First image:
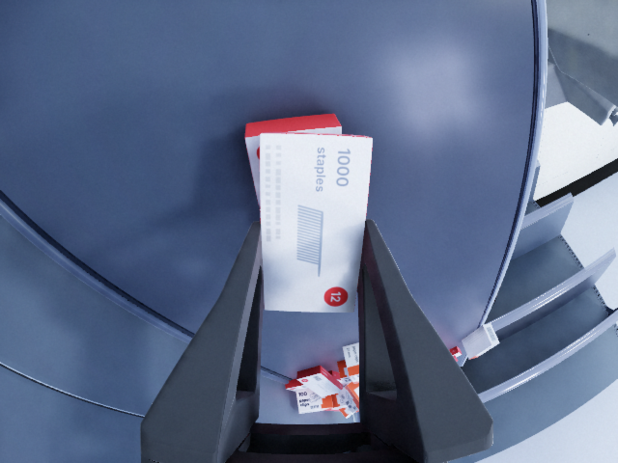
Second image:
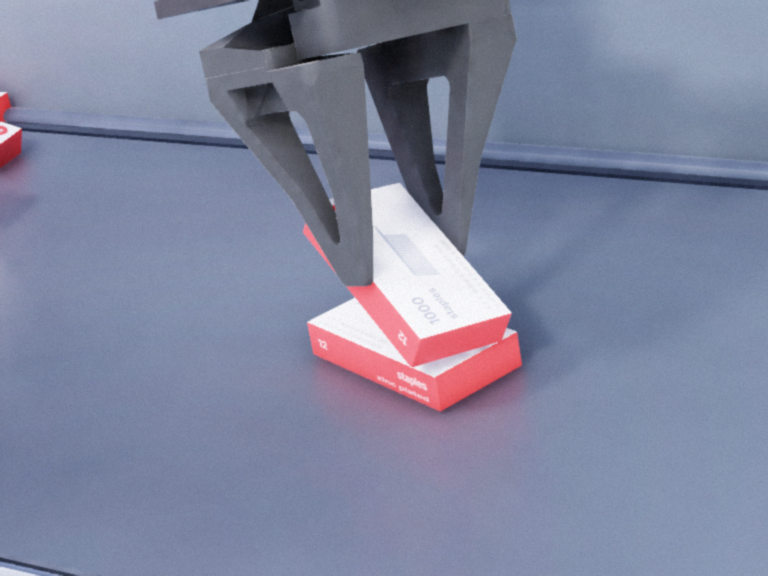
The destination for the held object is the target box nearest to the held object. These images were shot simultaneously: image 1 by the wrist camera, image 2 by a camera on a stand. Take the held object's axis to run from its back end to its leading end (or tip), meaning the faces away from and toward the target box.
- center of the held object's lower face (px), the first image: (312, 221)
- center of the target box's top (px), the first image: (299, 200)
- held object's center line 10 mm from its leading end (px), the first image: (312, 230)
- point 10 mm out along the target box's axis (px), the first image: (302, 216)
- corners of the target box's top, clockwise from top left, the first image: (243, 136), (343, 125), (338, 245), (268, 255)
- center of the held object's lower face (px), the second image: (400, 286)
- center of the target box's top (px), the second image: (409, 326)
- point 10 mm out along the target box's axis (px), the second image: (404, 299)
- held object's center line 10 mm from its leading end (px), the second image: (407, 263)
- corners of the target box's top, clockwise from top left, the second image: (304, 320), (387, 278), (519, 331), (434, 378)
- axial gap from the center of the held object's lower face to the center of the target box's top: 17.2 mm
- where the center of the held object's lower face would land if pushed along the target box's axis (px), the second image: (408, 332)
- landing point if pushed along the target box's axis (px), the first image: (306, 193)

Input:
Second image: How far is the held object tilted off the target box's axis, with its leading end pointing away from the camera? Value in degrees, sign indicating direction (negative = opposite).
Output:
17.3

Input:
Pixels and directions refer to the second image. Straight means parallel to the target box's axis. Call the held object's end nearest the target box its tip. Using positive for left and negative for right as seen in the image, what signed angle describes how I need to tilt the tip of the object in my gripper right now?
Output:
-20.2°

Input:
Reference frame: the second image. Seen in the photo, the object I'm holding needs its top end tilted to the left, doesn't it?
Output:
Yes

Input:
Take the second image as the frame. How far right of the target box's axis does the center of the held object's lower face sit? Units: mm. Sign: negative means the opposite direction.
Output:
-0.6

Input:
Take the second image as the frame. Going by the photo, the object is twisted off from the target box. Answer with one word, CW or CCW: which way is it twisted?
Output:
CW

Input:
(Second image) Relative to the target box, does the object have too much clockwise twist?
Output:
Yes.

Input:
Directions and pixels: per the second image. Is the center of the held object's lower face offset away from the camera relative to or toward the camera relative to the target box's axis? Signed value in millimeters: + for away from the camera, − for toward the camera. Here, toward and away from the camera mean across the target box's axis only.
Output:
-4.4

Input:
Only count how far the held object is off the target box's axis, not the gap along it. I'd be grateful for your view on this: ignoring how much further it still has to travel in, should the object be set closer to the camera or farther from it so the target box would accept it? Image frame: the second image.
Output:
farther

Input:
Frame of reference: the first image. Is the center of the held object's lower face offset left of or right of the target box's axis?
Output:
right

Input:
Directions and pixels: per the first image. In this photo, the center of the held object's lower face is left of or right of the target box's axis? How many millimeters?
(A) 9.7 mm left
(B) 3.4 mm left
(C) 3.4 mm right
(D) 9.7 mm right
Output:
C
